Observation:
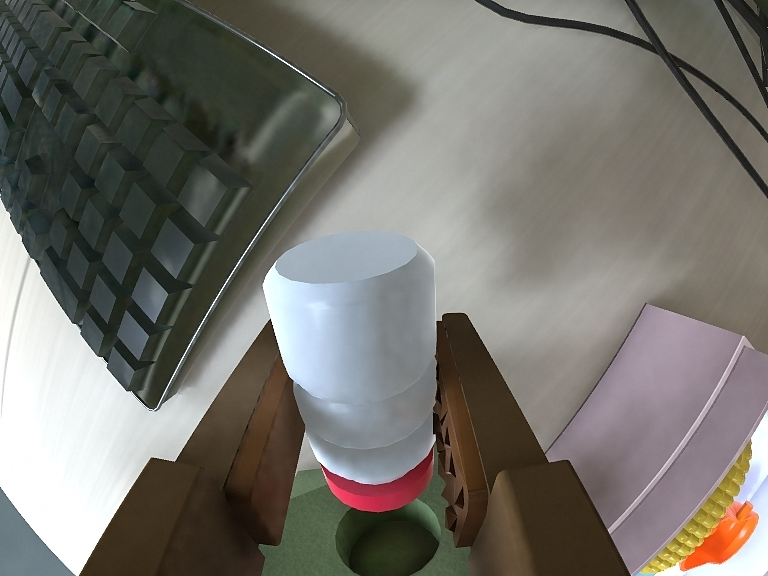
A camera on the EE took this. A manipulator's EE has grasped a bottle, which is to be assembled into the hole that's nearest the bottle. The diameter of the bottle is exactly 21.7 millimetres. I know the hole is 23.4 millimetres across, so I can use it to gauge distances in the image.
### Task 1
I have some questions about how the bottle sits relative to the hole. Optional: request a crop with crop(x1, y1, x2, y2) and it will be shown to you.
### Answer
crop(180, 106, 650, 576)
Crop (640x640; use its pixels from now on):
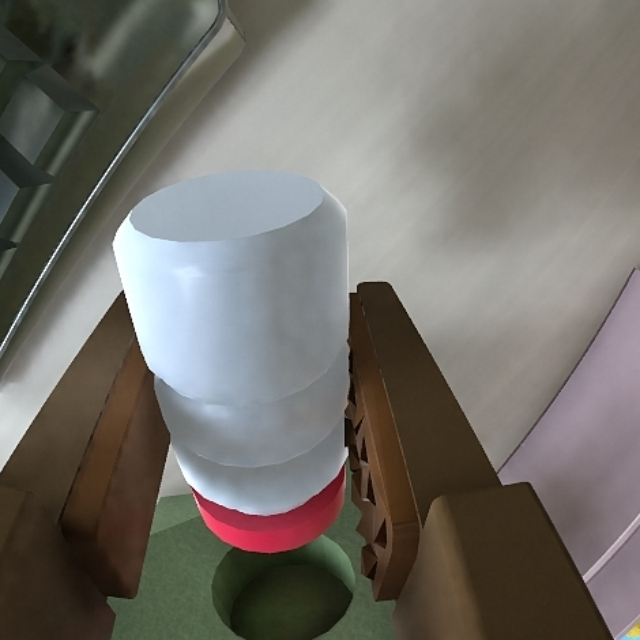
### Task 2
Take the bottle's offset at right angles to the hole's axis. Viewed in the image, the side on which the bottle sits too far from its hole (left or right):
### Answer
Right
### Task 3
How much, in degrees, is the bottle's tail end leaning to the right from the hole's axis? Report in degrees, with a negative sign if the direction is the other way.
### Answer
2.4
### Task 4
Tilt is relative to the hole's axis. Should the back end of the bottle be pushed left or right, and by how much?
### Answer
Left, 2.4°
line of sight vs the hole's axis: 28.2°
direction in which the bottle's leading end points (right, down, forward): [0.09, 0.90, 0.43]
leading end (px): (271, 493)
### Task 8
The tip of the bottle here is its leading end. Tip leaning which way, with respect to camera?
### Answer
Away from the camera.
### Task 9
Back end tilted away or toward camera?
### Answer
toward
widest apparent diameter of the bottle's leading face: 147 px
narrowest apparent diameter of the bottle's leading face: 114 px
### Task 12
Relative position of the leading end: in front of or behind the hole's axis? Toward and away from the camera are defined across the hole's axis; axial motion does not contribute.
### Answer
behind
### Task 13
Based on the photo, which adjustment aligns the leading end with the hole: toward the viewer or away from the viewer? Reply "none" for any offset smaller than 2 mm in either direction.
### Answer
toward
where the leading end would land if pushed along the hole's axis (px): (288, 556)
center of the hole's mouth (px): (282, 583)
